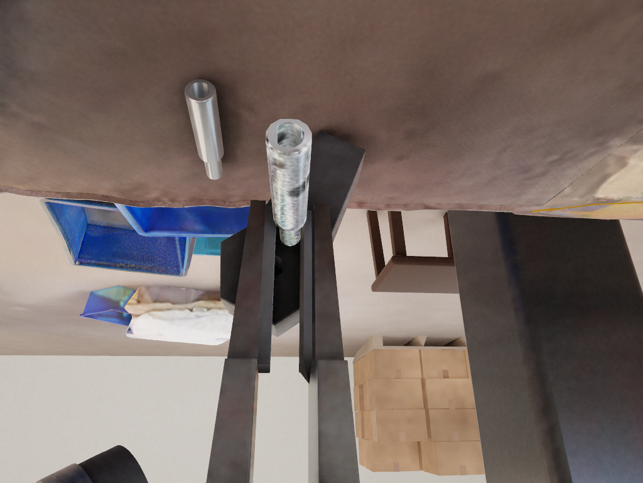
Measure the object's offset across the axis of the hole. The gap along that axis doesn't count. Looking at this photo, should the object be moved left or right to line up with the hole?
It should be moved left.
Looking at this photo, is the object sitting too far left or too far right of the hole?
It's sitting too far right.
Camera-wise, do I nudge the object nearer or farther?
nearer
